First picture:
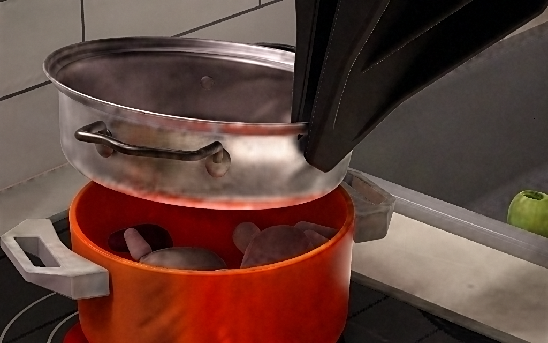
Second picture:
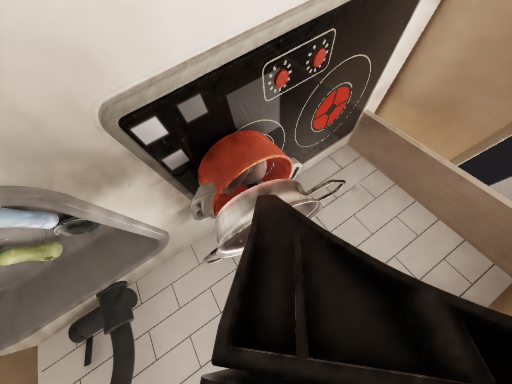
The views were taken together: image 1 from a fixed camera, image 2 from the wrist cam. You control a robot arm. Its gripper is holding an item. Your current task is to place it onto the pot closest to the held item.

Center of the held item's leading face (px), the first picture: (202, 170)
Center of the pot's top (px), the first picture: (212, 206)
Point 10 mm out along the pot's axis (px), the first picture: (211, 175)
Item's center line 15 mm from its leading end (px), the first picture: (207, 121)
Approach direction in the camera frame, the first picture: [0.00, 0.91, 0.41]
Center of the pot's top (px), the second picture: (256, 192)
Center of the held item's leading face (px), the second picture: (258, 204)
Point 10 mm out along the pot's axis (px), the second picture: (262, 200)
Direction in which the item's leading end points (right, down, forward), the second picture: [-0.40, -0.81, 0.43]
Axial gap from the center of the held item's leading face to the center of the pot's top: 8 mm
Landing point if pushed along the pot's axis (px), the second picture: (253, 198)
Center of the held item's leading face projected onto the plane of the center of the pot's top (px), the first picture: (202, 194)

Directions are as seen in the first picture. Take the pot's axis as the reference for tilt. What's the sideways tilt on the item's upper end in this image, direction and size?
Right, 6°

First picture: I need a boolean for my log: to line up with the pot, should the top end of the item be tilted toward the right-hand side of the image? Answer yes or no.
no

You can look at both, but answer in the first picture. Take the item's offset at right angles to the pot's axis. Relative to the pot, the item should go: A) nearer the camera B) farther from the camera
A

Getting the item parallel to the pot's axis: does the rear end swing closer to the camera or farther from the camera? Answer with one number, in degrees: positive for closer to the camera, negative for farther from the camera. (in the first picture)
+7

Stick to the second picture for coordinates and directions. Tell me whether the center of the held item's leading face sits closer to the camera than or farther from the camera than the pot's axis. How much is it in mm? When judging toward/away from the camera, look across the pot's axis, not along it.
7 mm farther
